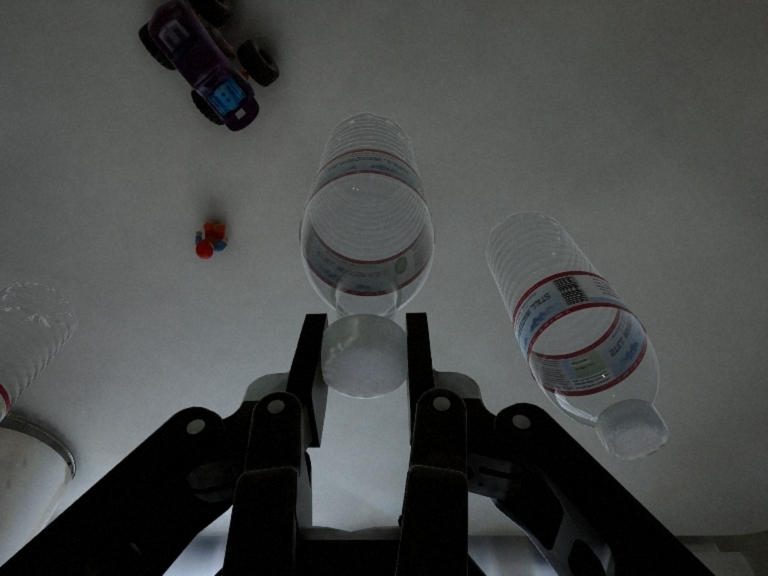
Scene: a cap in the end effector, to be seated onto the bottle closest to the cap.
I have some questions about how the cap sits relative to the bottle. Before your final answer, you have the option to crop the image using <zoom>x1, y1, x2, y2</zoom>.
<zoom>290, 250, 490, 450</zoom>
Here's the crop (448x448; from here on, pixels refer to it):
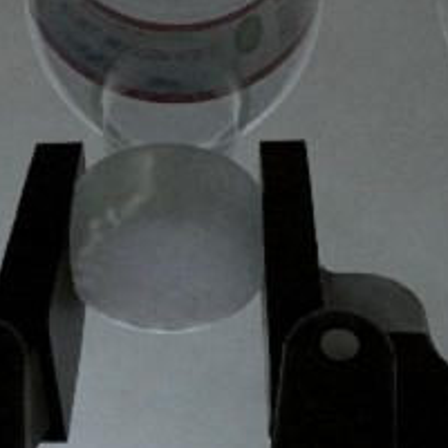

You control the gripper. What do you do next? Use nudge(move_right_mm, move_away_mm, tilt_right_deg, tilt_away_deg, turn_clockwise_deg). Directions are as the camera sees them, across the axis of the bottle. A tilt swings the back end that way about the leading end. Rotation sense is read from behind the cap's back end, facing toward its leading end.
nudge(-0.2, 2.6, 0, -7, 0)

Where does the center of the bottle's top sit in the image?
[169, 136]

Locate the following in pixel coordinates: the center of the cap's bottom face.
[168, 212]

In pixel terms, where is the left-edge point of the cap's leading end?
[69, 209]

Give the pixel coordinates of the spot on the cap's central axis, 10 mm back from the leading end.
[165, 266]

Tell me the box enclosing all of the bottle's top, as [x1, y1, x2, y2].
[102, 78, 238, 190]

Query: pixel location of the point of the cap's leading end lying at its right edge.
[266, 216]

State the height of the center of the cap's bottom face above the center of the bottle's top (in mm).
22.8 mm

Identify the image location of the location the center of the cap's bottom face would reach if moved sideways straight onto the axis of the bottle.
[166, 226]

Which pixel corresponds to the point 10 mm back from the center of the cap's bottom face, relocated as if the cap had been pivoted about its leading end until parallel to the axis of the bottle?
[166, 259]

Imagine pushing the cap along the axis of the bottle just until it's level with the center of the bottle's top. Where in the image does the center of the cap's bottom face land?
[171, 123]
